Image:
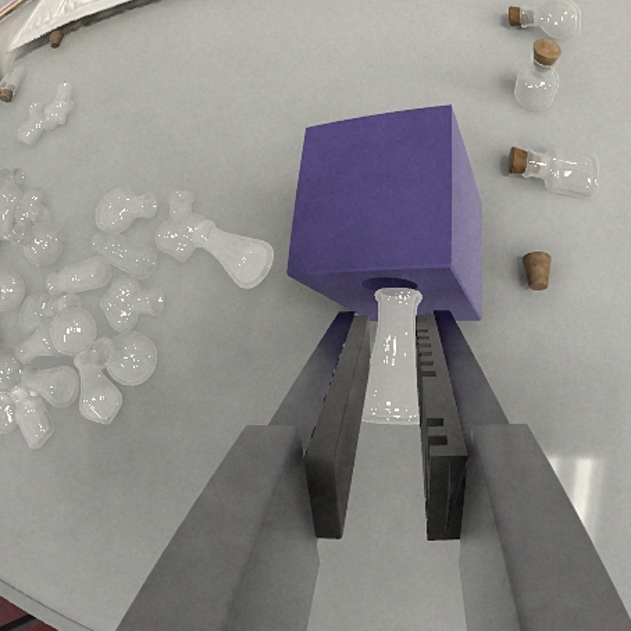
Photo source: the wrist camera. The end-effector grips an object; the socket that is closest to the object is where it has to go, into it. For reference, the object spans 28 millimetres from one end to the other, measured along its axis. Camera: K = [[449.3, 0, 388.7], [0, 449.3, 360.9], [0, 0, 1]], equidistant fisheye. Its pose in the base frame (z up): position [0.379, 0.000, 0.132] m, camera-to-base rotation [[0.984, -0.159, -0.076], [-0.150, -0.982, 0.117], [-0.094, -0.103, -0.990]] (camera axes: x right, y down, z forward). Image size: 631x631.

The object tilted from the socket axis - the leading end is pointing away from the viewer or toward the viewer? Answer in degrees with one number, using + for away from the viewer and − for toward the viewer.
0
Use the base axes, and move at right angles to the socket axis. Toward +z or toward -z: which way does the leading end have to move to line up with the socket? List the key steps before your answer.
Move to the right ≈ -2.2 mm, along [0.98, -0.20, -0.10]
Move away from the viewer ≈ -4.0 mm, along [-0.09, 0.02, -1.00]
z: -2.2 × -0.1 + -4.0 × -1.0 = 4.2 mm
Answer: +z
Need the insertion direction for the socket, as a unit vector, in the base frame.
[0.20, 0.98, 0.00]
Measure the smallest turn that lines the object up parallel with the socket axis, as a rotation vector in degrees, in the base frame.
[0, 0, 0]
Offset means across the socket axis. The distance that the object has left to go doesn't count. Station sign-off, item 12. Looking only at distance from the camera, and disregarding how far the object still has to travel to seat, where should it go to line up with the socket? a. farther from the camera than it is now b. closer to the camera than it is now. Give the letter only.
b
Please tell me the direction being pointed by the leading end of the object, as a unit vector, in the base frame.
[0.20, 0.98, 0.00]
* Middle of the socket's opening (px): (388, 285)
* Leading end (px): (398, 292)
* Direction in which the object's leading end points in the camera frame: [0.05, -0.99, 0.10]
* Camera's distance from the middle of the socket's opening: 9.5 cm
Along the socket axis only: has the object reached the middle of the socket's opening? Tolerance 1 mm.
Yes
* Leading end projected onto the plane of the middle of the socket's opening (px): (398, 290)
